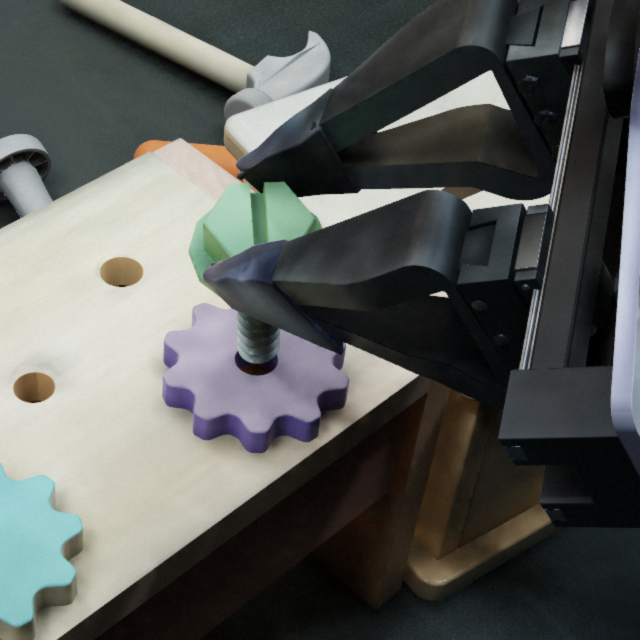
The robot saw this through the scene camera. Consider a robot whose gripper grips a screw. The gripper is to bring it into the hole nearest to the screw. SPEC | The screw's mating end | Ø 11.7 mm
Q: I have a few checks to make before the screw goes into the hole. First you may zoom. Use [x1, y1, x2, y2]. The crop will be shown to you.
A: [210, 290, 330, 410]
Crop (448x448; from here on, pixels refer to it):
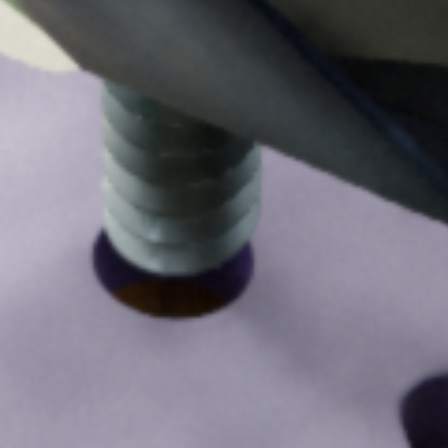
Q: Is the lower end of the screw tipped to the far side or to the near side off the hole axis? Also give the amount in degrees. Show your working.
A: If it were straight, the screw would be seen about 44° from end-on
It's seen about 33° from end-on
Its rear end leans 44 - 33 = 11° to the near side, so its lower end points to the far side
So: Far side, 11°
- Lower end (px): [176, 224]
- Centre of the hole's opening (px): [173, 258]
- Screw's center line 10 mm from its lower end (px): [176, 150]
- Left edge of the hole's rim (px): [92, 251]
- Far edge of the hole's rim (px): [178, 200]
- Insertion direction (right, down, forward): [-0.09, 0.70, 0.71]
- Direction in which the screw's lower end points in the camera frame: [-0.04, 0.55, 0.83]
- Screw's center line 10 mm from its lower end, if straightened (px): [184, 130]
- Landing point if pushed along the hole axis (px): [173, 258]
